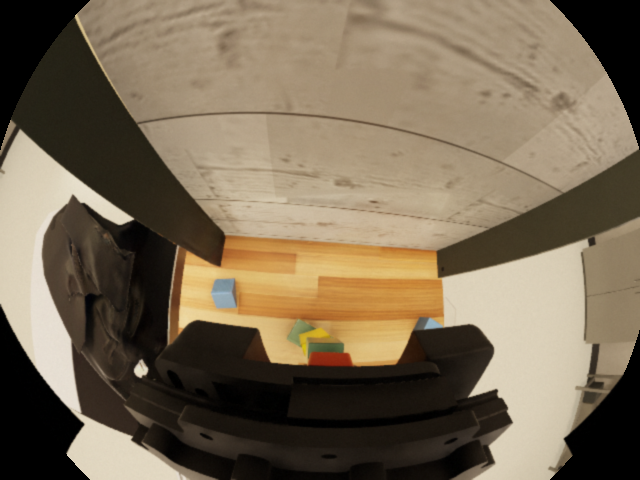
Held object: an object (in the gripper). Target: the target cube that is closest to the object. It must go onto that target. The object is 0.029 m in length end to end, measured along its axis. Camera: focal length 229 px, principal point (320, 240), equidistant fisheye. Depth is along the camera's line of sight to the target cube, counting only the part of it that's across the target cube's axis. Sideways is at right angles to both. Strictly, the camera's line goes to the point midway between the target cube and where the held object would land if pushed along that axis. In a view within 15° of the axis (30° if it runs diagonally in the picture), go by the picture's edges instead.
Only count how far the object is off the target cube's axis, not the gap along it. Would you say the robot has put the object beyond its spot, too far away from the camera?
Yes

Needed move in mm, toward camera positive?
2.8 mm

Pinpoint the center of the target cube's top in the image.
(325, 360)

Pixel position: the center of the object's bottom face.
(329, 370)

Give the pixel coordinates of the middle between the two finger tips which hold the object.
(328, 369)

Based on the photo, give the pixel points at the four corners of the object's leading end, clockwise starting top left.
(309, 351), (350, 352), (348, 387), (308, 386)

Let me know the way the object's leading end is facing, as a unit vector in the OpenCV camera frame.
[0.04, 0.18, 0.98]

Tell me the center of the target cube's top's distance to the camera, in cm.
19.2 cm

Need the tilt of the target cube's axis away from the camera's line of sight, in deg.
17°

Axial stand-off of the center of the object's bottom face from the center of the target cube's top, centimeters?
Unclear at this size: roughly 0.70 to 2.80 cm. A closer look would settle it.

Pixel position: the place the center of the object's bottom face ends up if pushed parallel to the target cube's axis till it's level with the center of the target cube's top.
(325, 363)
